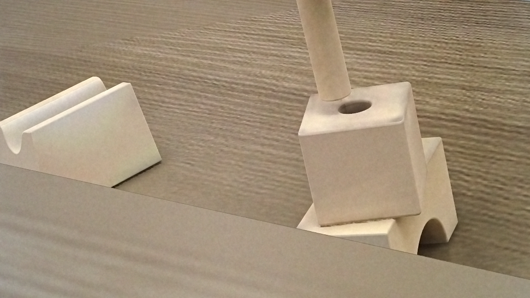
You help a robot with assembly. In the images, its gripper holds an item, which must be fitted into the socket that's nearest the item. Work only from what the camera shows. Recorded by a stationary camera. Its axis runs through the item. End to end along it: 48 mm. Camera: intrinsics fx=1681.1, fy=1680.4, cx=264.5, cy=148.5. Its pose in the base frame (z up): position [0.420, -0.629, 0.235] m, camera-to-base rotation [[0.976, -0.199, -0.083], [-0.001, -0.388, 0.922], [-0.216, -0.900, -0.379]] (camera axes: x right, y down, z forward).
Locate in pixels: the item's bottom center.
(335, 95)
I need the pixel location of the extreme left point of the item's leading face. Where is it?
(319, 99)
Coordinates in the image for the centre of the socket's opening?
(354, 106)
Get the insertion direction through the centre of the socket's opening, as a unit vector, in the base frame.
[0.00, 0.00, -1.00]
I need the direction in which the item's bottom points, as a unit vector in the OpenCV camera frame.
[0.23, 0.90, 0.38]
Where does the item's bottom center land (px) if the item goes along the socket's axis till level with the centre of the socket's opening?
(339, 110)
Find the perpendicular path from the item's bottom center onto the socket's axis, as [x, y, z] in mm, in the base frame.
[4.6, 0.5, 0.0]
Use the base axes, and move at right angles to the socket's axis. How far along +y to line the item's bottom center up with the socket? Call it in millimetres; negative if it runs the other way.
0.5
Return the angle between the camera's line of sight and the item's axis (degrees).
69°
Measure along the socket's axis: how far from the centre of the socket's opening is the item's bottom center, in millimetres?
4.6 mm
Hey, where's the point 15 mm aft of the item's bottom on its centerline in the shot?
(324, 46)
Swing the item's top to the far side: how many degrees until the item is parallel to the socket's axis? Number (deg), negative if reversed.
0
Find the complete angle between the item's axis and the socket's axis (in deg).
1°
